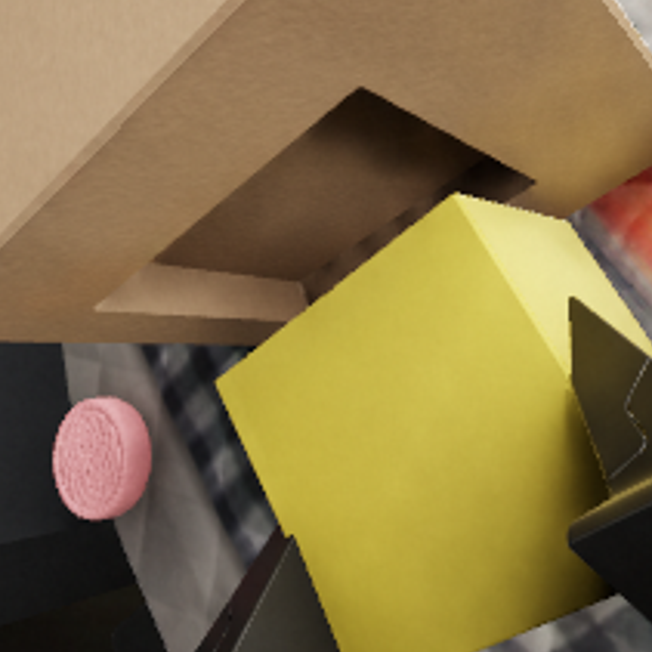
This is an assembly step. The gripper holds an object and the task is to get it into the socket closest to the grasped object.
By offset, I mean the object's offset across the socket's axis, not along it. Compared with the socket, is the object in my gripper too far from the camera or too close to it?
It's too far from the camera.
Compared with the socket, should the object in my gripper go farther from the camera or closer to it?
It should go closer to the camera.
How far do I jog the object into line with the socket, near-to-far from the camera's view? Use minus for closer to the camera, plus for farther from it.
-21.1 mm
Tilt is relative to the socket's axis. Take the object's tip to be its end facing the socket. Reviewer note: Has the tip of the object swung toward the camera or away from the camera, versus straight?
The tip has swung 3.0° toward the camera.
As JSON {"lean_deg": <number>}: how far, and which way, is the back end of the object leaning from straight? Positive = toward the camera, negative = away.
{"lean_deg": -3.0}
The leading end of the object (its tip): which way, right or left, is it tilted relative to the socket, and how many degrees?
Left, 6.2°
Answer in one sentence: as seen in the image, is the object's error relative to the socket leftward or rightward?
Its error is rightward.
